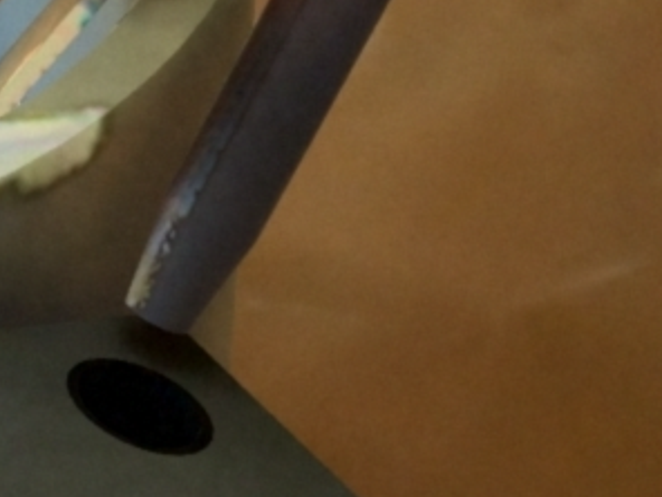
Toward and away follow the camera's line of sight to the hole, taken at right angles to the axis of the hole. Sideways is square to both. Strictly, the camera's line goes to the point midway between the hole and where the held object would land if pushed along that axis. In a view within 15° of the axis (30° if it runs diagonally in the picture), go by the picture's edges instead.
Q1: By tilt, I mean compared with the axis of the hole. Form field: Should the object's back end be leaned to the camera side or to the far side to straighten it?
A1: The back end should be leaned 11° to the camera side.

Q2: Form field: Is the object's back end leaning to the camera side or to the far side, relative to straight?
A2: The back end leans 11° to the far side.

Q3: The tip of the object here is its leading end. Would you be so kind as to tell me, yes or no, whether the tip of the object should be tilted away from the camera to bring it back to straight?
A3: Yes

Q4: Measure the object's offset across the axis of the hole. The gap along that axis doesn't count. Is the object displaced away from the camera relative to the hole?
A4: Yes

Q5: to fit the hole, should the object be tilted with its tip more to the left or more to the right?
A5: right
